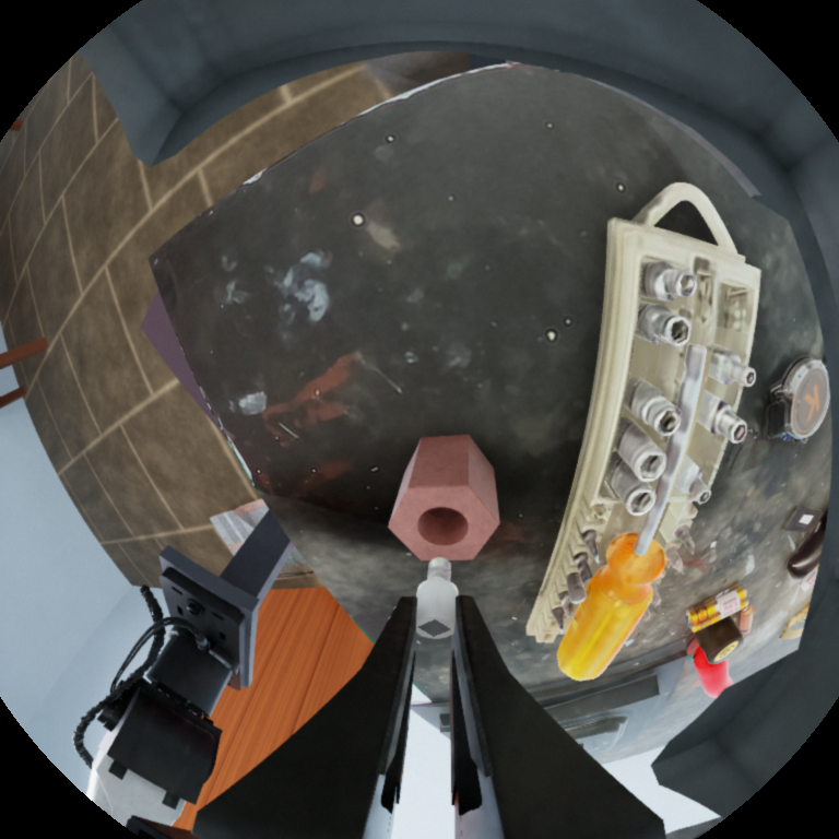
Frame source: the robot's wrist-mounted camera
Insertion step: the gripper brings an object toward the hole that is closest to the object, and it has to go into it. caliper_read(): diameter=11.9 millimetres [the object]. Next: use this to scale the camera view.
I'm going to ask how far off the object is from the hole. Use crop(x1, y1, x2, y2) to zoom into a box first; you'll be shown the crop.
crop(340, 440, 560, 660)
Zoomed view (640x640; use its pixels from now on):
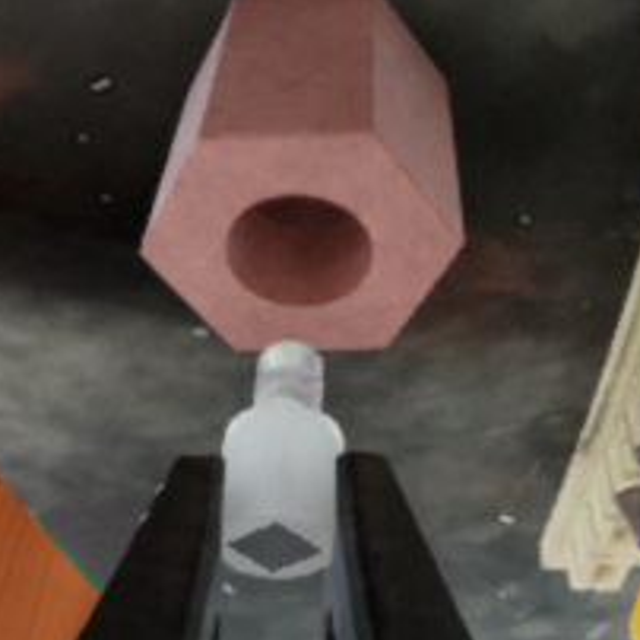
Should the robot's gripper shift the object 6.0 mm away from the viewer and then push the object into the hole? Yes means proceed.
No. That move goes the wrong way. Move the object 6.0 mm toward the viewer. Then push it straight in.
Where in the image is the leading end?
(290, 361)
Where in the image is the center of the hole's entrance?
(298, 253)
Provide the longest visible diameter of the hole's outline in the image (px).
150
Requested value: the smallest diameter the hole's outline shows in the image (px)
112
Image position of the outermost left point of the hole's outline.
(224, 245)
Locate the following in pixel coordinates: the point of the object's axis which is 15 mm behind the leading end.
(281, 467)
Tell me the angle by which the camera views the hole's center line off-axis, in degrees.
41
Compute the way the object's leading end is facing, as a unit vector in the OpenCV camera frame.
[0.10, -0.38, 0.92]
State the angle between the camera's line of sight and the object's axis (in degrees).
46
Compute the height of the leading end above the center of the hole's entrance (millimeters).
11.6
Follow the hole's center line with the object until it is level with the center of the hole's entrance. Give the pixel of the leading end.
(298, 291)
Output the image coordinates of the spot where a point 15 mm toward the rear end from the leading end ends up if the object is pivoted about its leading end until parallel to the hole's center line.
(278, 468)
